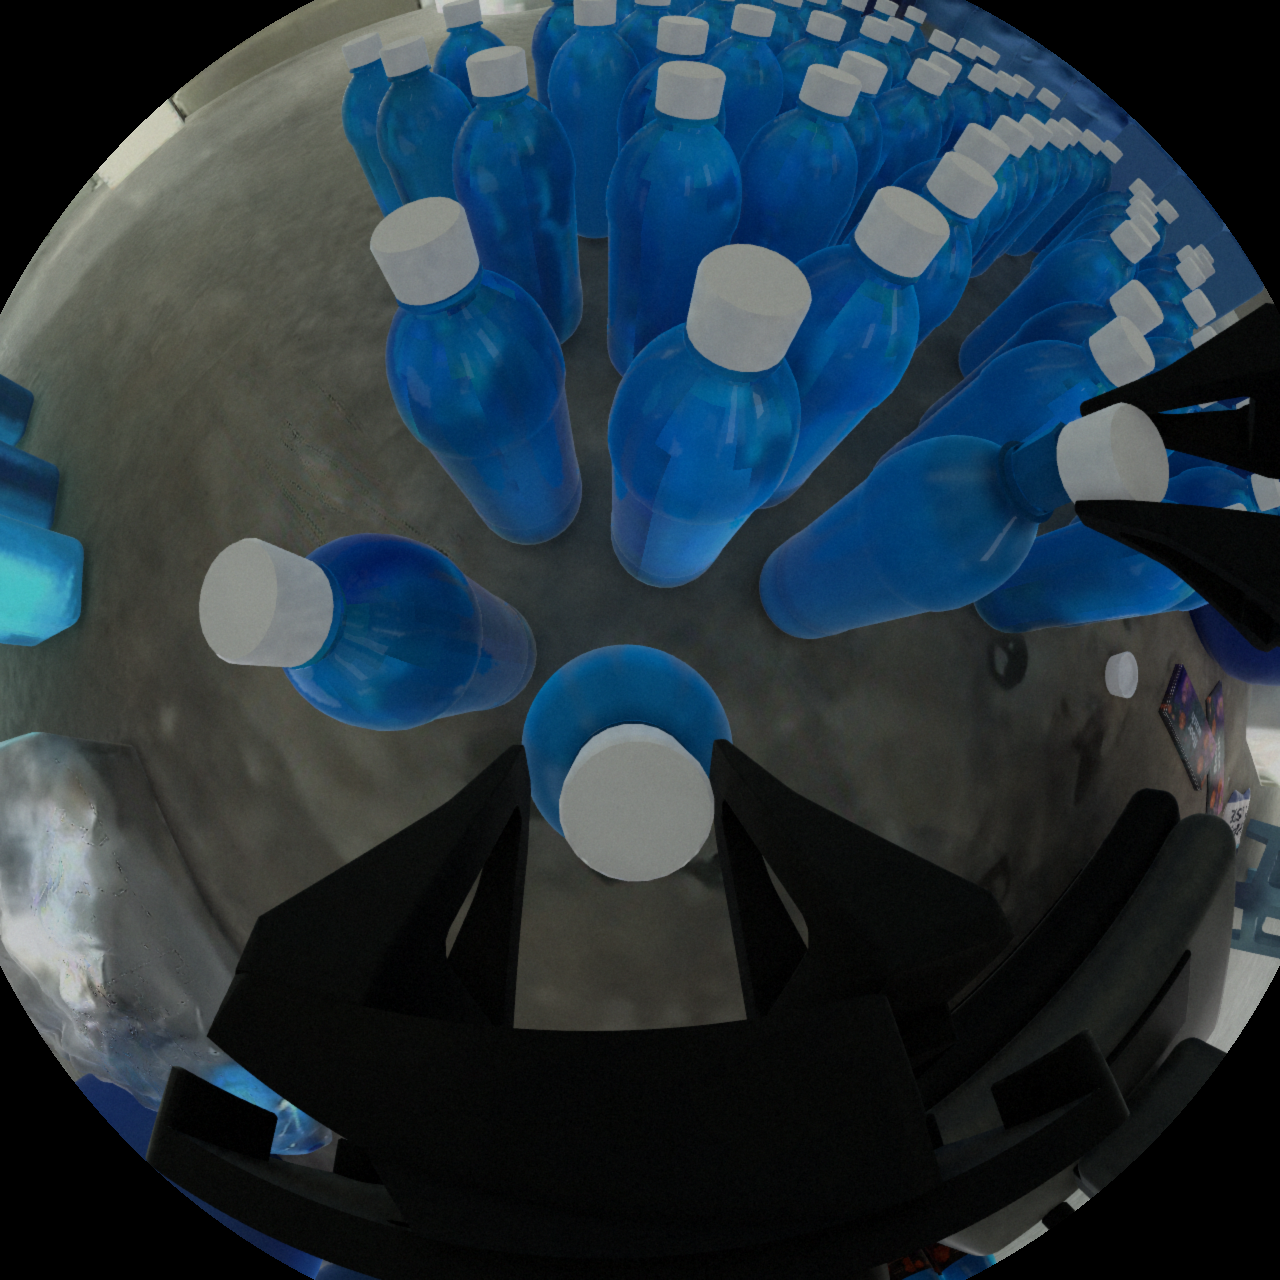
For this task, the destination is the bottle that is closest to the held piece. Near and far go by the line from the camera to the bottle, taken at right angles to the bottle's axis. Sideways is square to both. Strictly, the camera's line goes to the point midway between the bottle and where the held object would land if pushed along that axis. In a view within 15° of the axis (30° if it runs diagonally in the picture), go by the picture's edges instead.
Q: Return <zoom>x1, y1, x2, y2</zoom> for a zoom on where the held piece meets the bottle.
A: <zoom>990, 360, 1200, 570</zoom>
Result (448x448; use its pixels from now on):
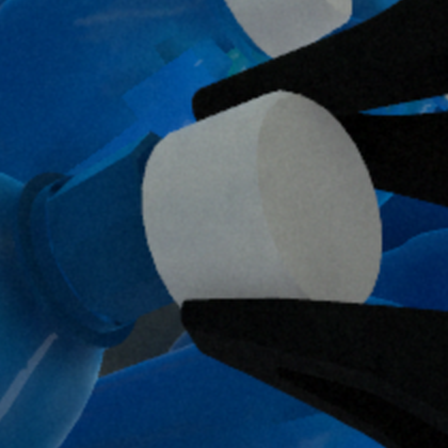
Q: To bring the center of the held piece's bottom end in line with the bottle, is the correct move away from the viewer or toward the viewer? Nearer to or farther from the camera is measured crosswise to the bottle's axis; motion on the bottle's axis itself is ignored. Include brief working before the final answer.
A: Leading end at [213, 230], bottle at [182, 207]
Gap along the axis ≈ 7.0 mm
Pushed straight on, it lands at [182, 245]
Its miss has a component of 16.1 px toward the viewer
Scale that way ≈ 2.98 px/mm
Offset = 16.1 / 2.98 = 5.4 mm
Answer: Away
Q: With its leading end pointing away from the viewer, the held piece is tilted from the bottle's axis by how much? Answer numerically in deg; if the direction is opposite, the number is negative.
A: 14
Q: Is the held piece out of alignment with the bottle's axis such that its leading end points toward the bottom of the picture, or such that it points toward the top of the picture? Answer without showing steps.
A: Up
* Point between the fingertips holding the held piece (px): [195, 220]
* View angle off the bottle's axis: 59°
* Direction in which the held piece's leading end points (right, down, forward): [0.13, -0.12, 0.98]
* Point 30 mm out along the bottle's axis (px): [322, 135]
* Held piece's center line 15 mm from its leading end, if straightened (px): [286, 196]
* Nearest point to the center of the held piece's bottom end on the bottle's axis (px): [212, 191]
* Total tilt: 16°
